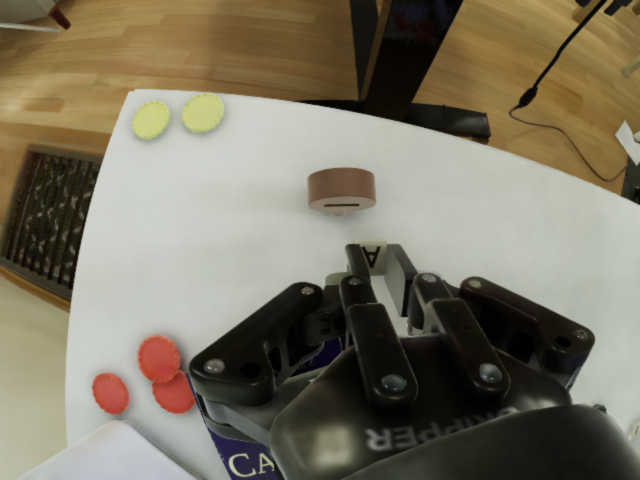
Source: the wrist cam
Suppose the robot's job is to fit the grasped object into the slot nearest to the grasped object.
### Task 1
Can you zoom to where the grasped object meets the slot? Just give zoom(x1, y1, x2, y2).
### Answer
zoom(300, 140, 470, 310)
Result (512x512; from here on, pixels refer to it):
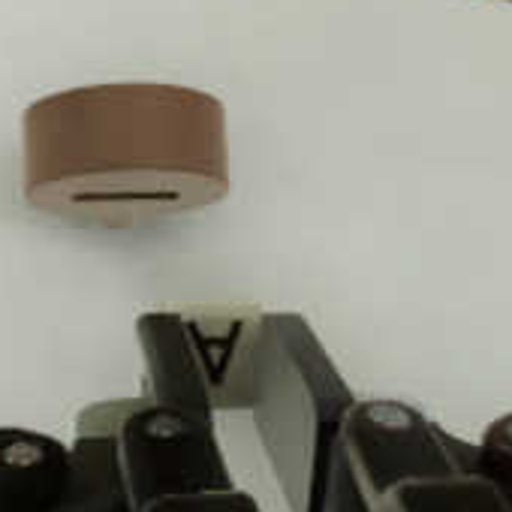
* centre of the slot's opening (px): (126, 196)
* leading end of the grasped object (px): (211, 300)
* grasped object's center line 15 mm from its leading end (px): (214, 385)
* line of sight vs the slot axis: 77°
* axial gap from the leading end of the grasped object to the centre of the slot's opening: 21.1 mm
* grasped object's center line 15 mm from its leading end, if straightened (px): (215, 385)
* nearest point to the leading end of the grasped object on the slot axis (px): (131, 308)
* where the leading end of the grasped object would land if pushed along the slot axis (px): (204, 183)

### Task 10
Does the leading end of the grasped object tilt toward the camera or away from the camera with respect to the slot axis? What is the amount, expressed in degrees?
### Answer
away, 1°

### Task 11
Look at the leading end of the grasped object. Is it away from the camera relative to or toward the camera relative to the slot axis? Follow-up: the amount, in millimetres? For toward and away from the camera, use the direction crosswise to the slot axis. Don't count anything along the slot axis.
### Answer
Can't tell exactly from this view: somewhere between 14.0 mm toward and 3.0 mm toward. I'd look again from closer, or from another side.

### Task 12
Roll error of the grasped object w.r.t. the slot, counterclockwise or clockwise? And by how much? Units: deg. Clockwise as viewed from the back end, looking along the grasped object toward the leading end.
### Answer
counterclockwise, 1°
